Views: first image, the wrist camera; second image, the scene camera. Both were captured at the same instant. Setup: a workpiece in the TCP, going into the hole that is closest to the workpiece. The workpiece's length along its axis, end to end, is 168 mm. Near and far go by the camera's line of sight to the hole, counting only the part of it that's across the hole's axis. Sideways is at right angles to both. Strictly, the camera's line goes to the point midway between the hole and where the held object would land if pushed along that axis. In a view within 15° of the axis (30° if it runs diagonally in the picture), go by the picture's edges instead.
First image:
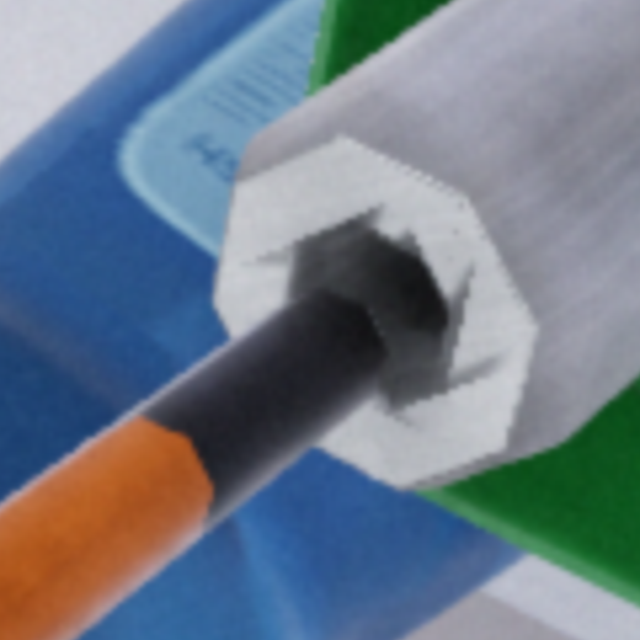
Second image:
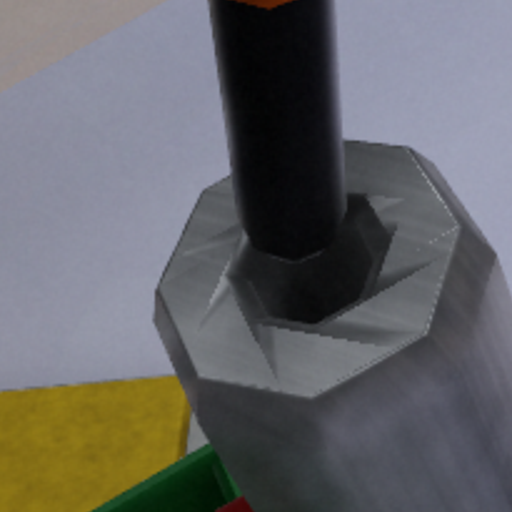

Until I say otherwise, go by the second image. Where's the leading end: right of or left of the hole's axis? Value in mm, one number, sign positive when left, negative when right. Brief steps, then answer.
Leading end at (294, 238), hole at (306, 256)
Gap along the axis ≈ 2.4 mm
Pushed straight in, it lands at (303, 257)
Its miss has a component of 3.4 px left
Scale that way ≈ 14.17 px/mm
Offset = 3.4 / 14.17 = 0.2 mm
Answer: 0.2
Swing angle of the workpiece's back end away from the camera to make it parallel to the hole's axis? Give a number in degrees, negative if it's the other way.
6
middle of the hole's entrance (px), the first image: (369, 316)
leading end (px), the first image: (346, 335)
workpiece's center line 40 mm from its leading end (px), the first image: (41, 567)
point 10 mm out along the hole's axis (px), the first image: (277, 387)
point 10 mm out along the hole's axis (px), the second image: (265, 170)
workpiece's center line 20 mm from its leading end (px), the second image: (276, 48)
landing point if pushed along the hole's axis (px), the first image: (367, 319)
